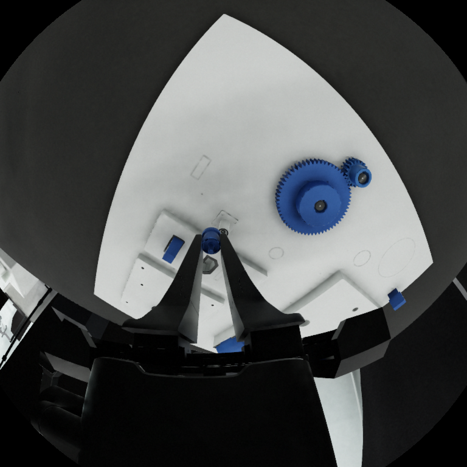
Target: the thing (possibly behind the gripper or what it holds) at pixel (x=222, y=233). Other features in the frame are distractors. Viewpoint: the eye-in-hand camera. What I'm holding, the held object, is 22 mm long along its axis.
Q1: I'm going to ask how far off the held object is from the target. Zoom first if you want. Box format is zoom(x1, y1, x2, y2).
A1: zoom(150, 190, 250, 290)
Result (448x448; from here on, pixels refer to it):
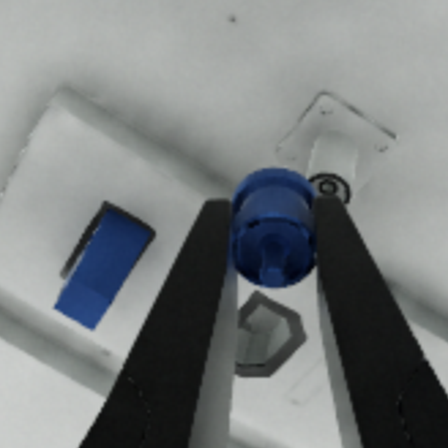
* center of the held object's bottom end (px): [275, 205]
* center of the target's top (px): [326, 194]
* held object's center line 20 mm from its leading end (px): [273, 270]
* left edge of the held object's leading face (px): [231, 197]
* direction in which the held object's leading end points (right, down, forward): [-0.09, -0.47, 0.88]
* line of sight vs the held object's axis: 29°
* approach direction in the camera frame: [0.06, -0.53, 0.84]
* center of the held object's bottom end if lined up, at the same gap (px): [323, 212]
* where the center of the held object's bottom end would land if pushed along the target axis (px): [280, 187]
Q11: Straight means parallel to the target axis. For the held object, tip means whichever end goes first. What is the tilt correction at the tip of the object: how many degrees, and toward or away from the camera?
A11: 6° toward the camera
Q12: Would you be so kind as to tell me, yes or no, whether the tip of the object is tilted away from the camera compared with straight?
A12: Yes
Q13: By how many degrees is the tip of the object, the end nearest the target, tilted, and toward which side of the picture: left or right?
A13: 7° to the left
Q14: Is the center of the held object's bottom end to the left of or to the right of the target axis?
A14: left
